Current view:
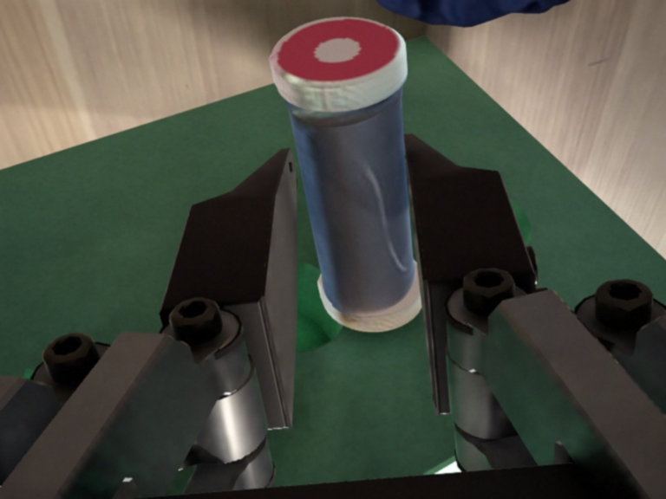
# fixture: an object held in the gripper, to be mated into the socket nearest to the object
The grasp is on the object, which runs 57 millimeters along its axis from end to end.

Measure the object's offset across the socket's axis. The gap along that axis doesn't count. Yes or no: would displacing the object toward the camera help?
No

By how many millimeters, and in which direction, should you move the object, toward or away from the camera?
2.2 mm away from the camera

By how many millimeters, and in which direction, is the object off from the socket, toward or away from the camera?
2.2 mm toward the camera

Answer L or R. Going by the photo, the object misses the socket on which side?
R

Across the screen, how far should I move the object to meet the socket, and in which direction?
16.5 mm to the left

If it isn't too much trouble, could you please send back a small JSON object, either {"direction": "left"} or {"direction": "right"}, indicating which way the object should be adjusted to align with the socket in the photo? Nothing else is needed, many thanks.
{"direction": "left"}

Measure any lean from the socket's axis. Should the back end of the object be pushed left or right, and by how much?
Right, 11°

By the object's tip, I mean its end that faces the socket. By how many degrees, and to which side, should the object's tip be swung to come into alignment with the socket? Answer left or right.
11 degrees, left

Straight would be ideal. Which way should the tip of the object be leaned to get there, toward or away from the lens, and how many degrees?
Away from the lens, 5°

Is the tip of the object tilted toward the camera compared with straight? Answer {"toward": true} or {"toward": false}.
{"toward": true}
